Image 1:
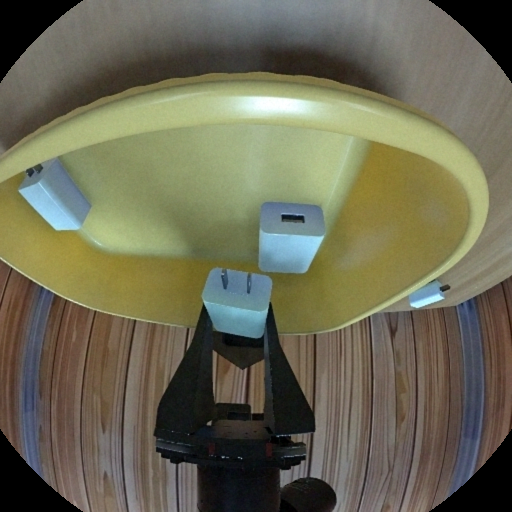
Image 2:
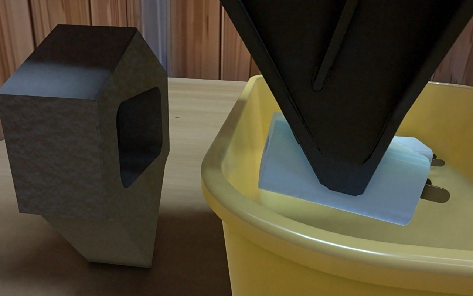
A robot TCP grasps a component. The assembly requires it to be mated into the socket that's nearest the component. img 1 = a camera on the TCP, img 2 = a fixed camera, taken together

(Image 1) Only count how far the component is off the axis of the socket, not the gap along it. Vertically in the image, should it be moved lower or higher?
Lower
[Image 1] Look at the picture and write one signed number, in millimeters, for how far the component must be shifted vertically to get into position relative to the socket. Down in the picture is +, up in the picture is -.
+2.3 mm
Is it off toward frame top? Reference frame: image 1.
Yes
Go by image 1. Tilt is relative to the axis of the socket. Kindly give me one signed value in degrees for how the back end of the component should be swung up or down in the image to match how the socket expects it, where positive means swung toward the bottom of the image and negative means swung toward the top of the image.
+10°
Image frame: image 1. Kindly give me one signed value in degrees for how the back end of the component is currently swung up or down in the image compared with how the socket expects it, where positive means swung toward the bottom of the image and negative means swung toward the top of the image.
-10°
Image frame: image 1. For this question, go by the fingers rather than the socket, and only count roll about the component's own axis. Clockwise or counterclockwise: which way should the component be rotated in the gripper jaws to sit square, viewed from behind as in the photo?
Counterclockwise
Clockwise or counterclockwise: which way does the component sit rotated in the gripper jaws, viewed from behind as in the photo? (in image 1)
Clockwise
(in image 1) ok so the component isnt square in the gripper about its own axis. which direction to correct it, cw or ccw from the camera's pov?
ccw
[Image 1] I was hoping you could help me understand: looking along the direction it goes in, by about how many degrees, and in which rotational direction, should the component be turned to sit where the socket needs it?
7° counterclockwise
